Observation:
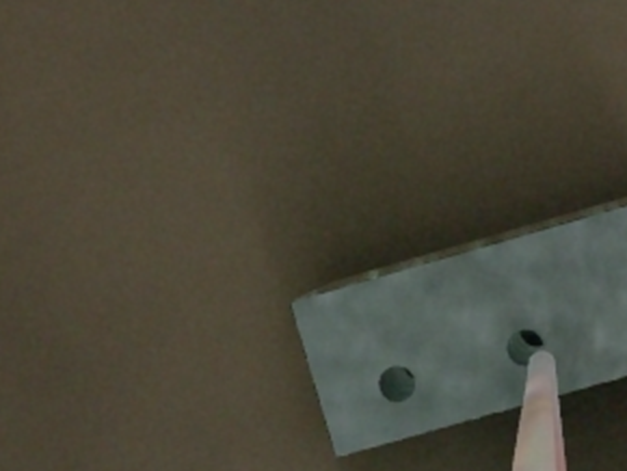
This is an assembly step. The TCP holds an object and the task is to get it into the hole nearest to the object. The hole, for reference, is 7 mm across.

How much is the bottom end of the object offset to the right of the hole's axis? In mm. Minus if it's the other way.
+3.8
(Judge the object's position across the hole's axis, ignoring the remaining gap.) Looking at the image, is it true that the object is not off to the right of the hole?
No
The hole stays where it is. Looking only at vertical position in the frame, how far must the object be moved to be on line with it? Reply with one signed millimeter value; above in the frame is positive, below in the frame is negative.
+1.6 mm
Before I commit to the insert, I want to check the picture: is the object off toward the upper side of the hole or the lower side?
It's off toward the lower side in the picture.
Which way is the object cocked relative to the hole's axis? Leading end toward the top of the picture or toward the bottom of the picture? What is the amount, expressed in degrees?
down, 0.9°
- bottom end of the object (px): (541, 362)
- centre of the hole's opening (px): (525, 348)
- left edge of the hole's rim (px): (506, 347)
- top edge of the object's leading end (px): (541, 350)
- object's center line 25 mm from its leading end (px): (541, 382)
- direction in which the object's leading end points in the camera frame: [-0.02, -0.04, 1.00]
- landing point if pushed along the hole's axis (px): (544, 356)
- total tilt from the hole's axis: 4.4°
